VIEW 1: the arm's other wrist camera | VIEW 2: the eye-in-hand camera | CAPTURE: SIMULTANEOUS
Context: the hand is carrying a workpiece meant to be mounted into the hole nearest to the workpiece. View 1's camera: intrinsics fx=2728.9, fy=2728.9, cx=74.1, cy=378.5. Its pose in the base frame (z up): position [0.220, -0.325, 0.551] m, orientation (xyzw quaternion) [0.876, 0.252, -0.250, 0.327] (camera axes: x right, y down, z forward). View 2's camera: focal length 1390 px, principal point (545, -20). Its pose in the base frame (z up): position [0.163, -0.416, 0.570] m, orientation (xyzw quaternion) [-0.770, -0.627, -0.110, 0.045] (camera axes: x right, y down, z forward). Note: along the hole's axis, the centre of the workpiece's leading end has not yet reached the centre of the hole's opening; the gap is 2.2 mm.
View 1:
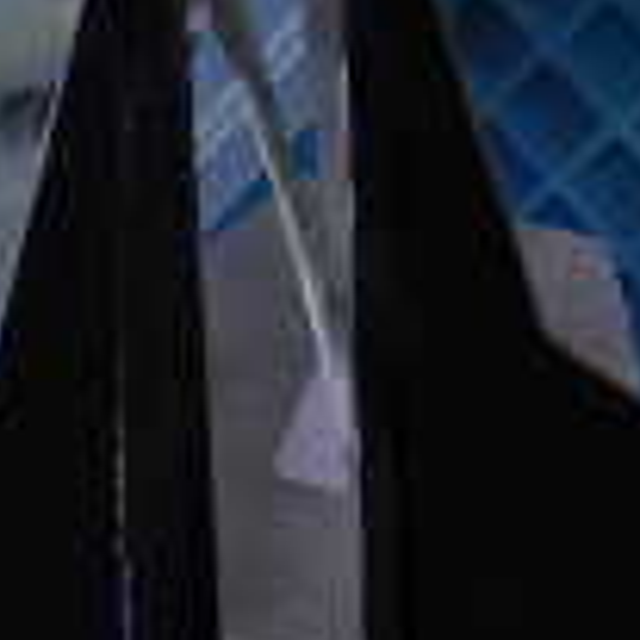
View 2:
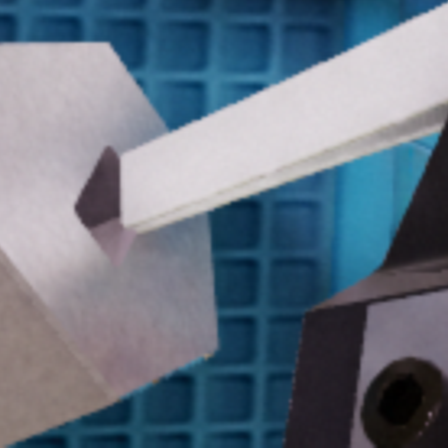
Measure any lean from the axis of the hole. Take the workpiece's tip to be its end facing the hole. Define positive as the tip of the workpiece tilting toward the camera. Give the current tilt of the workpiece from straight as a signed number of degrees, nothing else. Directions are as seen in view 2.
-4.4

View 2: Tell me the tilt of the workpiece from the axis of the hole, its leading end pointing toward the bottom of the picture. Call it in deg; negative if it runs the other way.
-1.0

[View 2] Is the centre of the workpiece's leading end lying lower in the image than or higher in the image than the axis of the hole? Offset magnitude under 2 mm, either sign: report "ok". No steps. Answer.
ok

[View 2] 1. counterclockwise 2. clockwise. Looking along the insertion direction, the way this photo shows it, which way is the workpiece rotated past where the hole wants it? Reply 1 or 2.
1

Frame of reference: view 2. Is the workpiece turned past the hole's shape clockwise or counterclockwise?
counterclockwise

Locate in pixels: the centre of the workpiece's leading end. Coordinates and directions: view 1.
(356, 389)

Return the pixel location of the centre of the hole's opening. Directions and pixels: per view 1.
(362, 413)

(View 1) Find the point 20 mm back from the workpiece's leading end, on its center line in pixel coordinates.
(318, 190)

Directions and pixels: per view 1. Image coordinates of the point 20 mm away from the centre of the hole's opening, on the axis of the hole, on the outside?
(341, 197)

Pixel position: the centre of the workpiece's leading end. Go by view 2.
(131, 193)

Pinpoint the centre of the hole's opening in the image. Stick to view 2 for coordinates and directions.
(113, 205)

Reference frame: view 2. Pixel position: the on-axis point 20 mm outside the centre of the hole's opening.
(300, 125)

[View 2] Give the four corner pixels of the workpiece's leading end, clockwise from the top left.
(120, 151), (141, 162), (143, 236), (121, 227)

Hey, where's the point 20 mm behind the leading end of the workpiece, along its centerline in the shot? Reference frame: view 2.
(315, 120)

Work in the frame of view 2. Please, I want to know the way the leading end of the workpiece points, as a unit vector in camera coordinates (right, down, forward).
[-0.89, 0.37, 0.27]

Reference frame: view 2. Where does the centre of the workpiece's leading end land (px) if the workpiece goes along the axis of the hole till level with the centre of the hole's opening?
(111, 202)

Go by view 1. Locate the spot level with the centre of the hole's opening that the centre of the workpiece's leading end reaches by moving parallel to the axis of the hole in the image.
(358, 410)

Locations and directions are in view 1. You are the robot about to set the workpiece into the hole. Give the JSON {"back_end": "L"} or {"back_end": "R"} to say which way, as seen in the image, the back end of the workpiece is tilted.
{"back_end": "L"}
